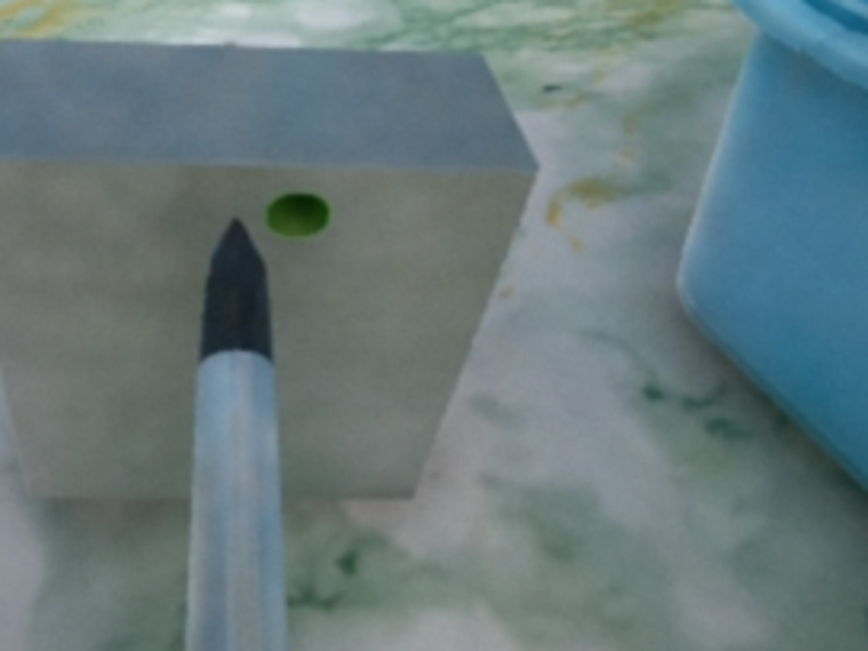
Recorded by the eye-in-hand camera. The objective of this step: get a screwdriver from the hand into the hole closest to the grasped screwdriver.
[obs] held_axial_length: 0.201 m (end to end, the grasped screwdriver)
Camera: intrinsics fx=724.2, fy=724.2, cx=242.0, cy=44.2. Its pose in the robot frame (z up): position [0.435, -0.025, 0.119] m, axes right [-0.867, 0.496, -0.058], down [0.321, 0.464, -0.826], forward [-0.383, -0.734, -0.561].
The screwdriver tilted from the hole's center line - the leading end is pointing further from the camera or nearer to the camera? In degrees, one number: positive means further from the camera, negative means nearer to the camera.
-1
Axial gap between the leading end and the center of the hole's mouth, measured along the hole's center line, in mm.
6 mm
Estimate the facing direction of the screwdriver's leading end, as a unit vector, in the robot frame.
[-0.49, -0.87, 0.02]
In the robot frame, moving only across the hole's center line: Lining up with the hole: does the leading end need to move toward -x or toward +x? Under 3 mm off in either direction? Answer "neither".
-x
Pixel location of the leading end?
[235, 221]
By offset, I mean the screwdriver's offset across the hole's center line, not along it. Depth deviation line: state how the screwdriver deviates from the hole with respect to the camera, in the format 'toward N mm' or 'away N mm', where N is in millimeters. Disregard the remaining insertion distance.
toward 6 mm
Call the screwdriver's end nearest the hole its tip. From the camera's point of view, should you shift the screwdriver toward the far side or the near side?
The far side
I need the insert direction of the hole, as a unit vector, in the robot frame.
[-0.48, -0.88, 0.00]
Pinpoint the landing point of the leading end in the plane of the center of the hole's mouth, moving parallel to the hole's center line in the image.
[234, 175]
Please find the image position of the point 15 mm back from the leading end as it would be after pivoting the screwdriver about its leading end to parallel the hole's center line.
[237, 368]
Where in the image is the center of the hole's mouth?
[298, 215]
